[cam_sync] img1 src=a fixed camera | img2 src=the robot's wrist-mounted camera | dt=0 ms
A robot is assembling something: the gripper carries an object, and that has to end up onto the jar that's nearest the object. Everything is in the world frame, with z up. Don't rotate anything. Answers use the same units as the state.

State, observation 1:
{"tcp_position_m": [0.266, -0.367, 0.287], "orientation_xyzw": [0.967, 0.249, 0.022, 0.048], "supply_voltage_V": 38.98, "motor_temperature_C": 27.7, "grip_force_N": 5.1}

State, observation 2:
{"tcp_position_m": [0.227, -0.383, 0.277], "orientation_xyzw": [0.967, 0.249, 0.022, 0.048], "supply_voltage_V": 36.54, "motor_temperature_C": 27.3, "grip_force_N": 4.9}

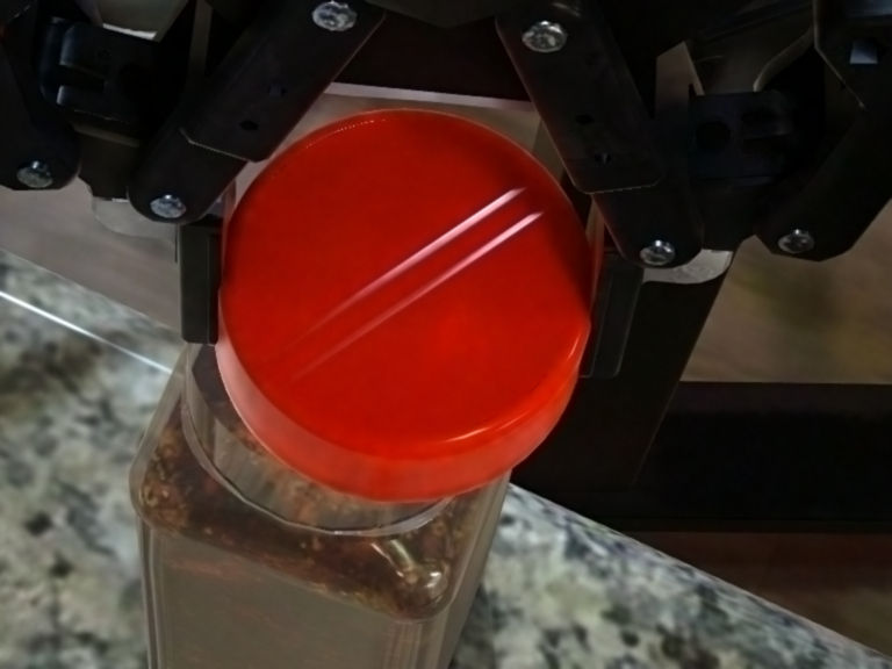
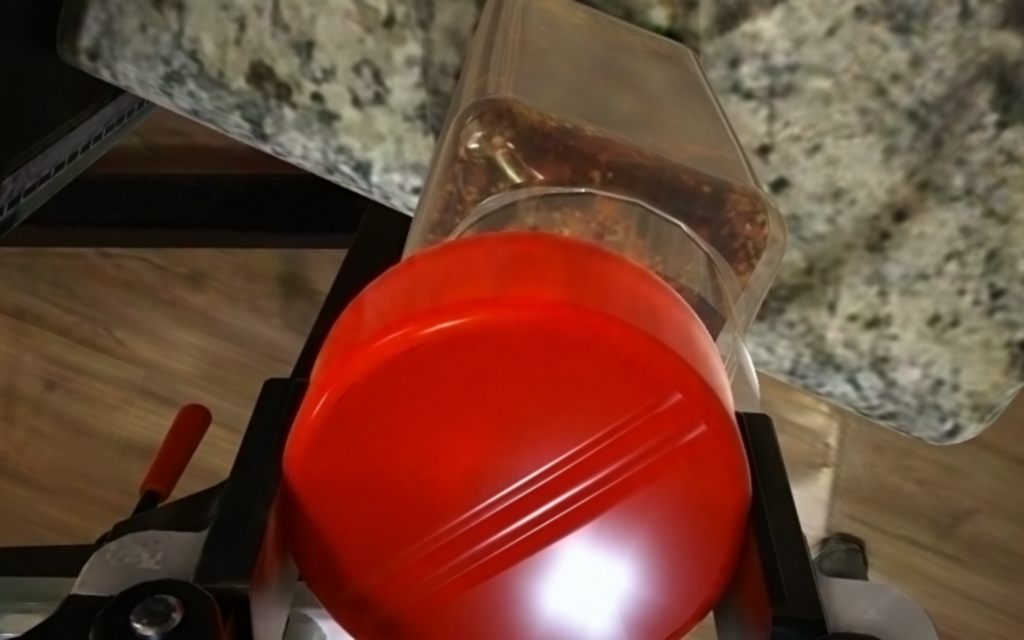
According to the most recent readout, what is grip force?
4.9 N
